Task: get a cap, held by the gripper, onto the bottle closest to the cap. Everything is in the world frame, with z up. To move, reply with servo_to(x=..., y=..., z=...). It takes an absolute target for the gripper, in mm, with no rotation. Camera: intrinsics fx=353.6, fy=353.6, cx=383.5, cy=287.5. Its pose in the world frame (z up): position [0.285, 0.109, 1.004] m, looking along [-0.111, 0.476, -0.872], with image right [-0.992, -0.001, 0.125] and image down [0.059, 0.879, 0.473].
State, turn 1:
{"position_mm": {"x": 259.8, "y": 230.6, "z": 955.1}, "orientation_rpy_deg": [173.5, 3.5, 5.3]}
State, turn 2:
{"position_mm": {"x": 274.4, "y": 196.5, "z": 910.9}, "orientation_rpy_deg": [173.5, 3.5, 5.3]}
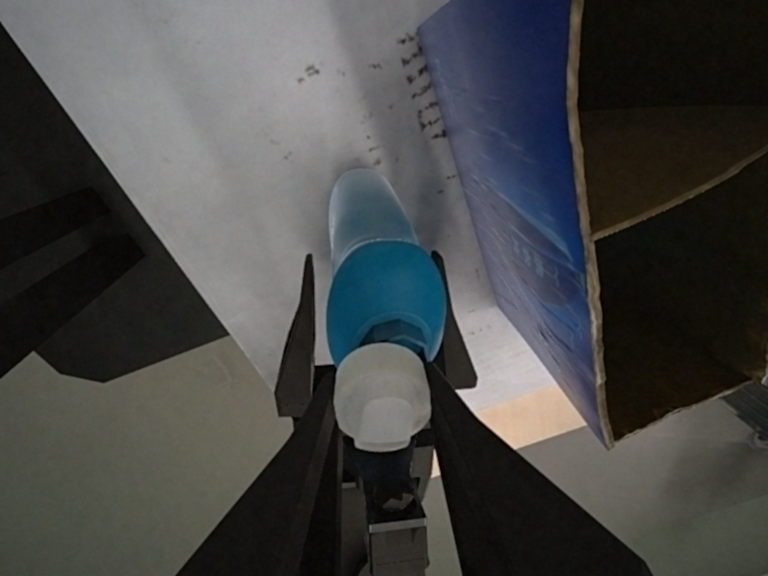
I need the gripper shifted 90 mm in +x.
servo_to(x=364.4, y=196.5, z=910.9)
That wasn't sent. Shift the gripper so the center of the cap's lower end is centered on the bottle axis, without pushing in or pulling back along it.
servo_to(x=268.1, y=194.3, z=910.9)
